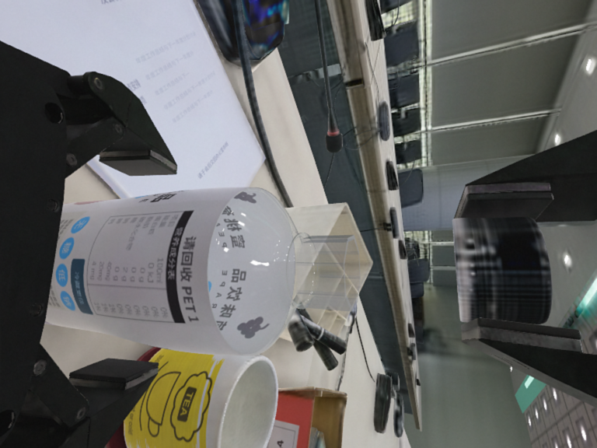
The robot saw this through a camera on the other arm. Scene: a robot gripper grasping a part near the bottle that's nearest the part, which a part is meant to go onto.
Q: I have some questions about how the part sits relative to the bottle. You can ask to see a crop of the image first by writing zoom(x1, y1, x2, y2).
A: zoom(317, 120, 597, 400)
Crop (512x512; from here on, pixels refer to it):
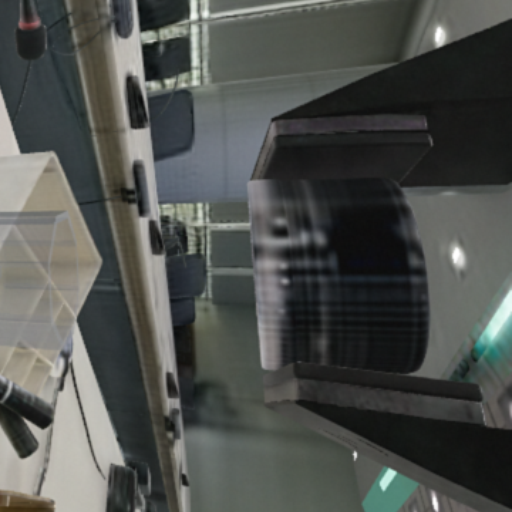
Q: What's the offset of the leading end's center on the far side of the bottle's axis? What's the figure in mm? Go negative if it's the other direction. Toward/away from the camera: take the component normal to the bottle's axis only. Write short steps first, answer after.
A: Leading end at [254, 272], bottle at [65, 277]
Gap along the axis ≈ 32.0 mm
Pushed straight on, it lands at [69, 269]
Its miss has a component of 4.1 px away from the camera
Scale that way ≈ 1.14 px/mm
Offset = 4.1 / 1.14 = 3.6 mm
Answer: 3.6
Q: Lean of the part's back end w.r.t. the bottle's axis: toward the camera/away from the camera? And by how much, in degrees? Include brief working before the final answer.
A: Leading end at [254, 272]
20 mm back along its center line: [400, 273]
If it were straight, that would be at [397, 275]
The difference has a component of 3.6 px toward the camera
At about 2.21 px/mm, that's 3.6 / 2.21 = 1.6 mm
Its back end leans asin(1.6 / 20) = 5° that way, so its leading end points away from the camera
Answer: 5 deg toward
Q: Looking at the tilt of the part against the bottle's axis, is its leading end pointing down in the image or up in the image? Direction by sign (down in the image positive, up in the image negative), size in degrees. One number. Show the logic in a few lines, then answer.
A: Leading end at [254, 272]
20 mm back along its center line: [400, 273]
If it were straight, that would be at [397, 275]
The difference has a component of 2.5 px up in the image
At about 6.5 px/mm, that's 2.5 / 6.5 = 0.4 mm
Its back end leans asin(0.4 / 20) = 1° that way, so its leading end points down in the image
Answer: 1
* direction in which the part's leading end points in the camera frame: [-0.89, 0.07, 0.46]
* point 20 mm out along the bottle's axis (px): [179, 280]
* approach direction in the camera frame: [-0.92, 0.04, 0.39]
